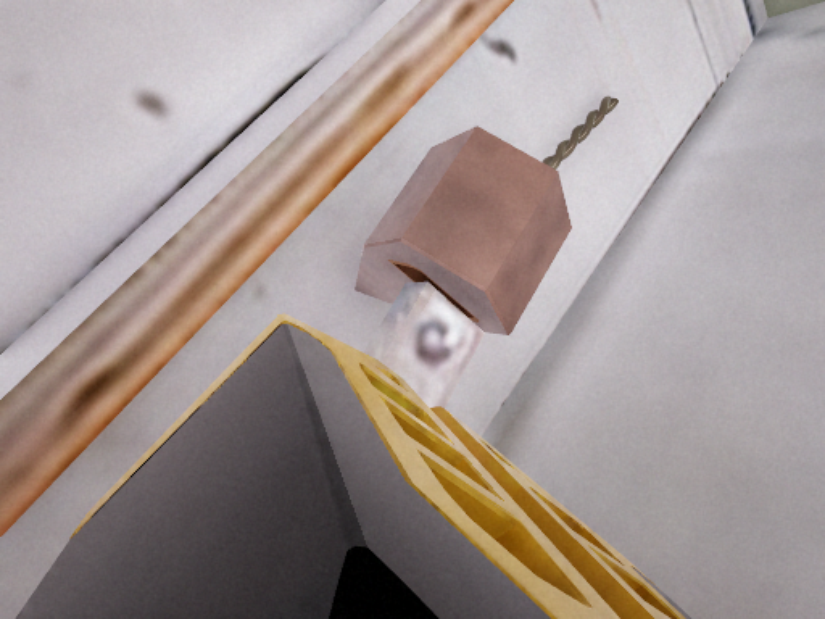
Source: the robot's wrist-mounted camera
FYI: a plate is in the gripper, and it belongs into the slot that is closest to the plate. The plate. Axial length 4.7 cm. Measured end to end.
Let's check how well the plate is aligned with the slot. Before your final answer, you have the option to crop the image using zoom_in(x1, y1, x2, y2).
zoom_in(300, 130, 590, 420)
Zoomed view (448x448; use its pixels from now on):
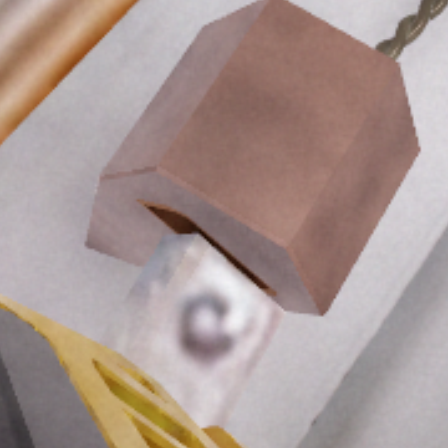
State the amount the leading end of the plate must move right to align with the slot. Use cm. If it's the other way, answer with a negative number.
-0.37
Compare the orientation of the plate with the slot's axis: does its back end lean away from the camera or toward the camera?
Toward
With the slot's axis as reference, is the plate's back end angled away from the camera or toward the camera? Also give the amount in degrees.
Toward, 4 deg
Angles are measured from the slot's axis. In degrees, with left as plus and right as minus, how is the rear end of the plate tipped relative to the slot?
-2°
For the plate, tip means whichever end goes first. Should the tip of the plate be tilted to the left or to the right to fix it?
The tip should be tilted to the right.
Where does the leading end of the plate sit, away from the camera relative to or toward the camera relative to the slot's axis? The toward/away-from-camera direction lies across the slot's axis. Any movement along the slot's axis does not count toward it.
Toward
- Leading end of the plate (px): [231, 268]
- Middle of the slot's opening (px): [208, 247]
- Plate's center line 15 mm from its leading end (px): [167, 381]
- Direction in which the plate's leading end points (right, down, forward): [0.48, -0.82, 0.31]
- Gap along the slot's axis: 0.39 cm
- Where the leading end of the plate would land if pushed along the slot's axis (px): [248, 241]
